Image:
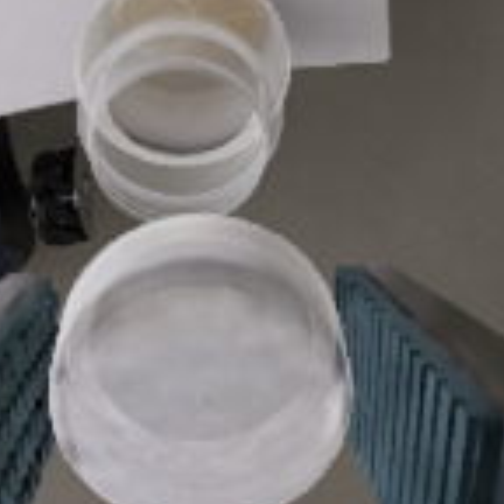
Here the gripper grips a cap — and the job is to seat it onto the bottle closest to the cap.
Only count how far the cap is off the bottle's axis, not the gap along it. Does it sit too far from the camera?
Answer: Yes.
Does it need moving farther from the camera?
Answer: No.
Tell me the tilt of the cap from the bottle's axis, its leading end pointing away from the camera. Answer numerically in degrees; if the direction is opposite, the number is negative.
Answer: +12
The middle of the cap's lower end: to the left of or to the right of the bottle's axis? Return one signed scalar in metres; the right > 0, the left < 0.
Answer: +0.0036
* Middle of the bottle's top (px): (178, 146)
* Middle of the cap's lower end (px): (200, 346)
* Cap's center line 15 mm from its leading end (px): (200, 393)
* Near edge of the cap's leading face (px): (201, 211)
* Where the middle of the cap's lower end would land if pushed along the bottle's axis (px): (197, 221)
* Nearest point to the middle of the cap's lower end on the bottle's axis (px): (175, 255)
